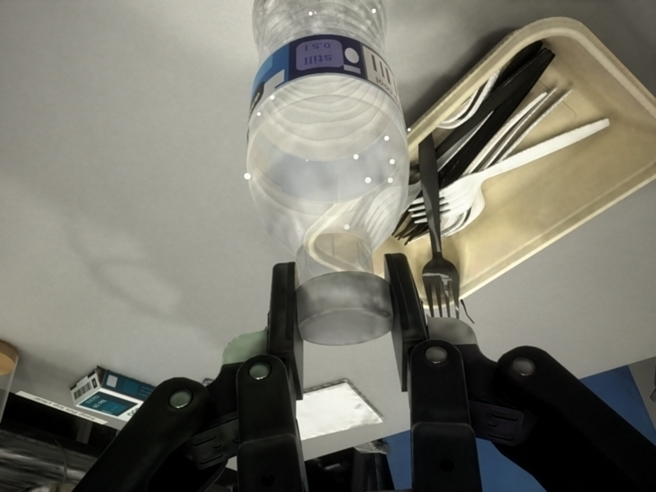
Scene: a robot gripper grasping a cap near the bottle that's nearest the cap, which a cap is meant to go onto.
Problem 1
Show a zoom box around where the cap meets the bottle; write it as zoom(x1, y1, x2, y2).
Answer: zoom(270, 200, 420, 350)
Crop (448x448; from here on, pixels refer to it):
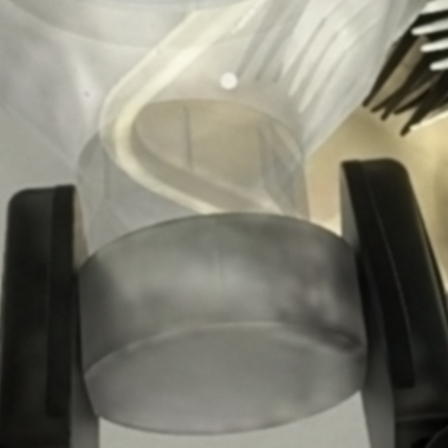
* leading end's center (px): (215, 276)
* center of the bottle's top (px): (194, 241)
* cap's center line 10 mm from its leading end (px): (224, 367)
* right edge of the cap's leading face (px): (359, 263)
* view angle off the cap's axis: 64°
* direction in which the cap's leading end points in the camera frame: [-0.07, -0.86, 0.51]
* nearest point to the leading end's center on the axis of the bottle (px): (196, 279)
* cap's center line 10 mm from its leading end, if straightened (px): (221, 359)
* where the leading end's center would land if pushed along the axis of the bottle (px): (212, 238)
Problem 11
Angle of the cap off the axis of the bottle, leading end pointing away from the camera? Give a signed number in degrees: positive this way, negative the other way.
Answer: -10
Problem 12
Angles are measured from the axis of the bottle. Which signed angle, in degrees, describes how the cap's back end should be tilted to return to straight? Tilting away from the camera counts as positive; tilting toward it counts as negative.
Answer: -10°
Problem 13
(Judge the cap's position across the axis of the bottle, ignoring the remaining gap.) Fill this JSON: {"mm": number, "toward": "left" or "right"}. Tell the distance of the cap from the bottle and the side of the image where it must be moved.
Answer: {"mm": 1.9, "toward": "left"}
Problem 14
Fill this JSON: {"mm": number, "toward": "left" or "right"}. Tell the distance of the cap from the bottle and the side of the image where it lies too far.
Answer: {"mm": 1.9, "toward": "right"}
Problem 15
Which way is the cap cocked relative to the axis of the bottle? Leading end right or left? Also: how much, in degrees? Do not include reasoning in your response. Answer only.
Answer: left, 1°
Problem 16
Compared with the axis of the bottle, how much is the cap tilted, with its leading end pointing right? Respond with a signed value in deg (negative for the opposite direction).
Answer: -1
